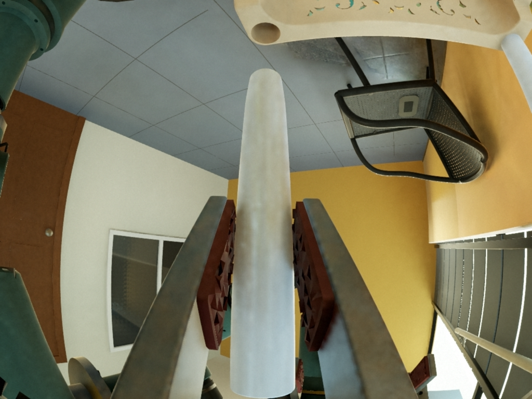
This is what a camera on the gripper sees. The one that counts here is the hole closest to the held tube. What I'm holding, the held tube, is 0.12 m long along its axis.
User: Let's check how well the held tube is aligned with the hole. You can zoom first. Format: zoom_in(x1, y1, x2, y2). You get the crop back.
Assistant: zoom_in(160, 0, 370, 210)
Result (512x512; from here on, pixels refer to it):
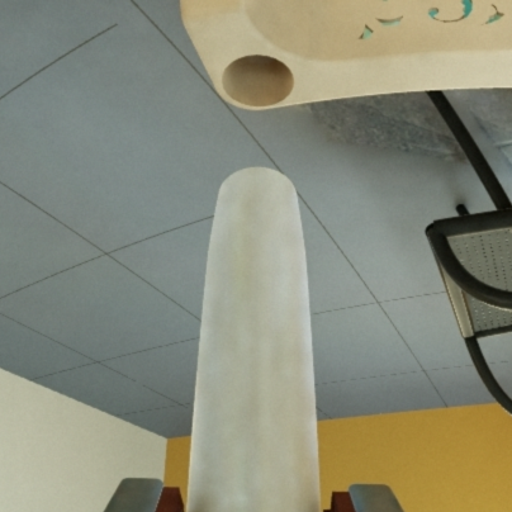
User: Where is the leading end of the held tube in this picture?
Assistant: (257,197)
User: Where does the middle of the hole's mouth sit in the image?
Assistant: (257,81)
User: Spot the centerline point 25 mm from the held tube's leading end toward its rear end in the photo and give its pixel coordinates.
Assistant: (256,285)
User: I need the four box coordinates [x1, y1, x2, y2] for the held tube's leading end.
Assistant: [218, 165, 297, 226]
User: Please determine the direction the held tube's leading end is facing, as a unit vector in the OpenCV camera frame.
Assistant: [0.01, -0.90, 0.43]
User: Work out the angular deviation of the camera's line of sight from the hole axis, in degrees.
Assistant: 40
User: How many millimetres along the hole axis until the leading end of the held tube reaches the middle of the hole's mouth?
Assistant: 35.6 mm
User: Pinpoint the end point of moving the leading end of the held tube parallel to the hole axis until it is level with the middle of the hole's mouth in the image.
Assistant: (264,82)
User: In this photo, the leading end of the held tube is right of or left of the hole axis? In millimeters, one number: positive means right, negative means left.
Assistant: 1.7
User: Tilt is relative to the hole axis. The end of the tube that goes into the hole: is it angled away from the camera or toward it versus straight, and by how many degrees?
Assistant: Away from the camera, 15°
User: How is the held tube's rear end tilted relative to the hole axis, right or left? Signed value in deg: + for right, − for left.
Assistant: 1
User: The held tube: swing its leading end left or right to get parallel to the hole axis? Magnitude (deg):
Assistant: 1 degree right
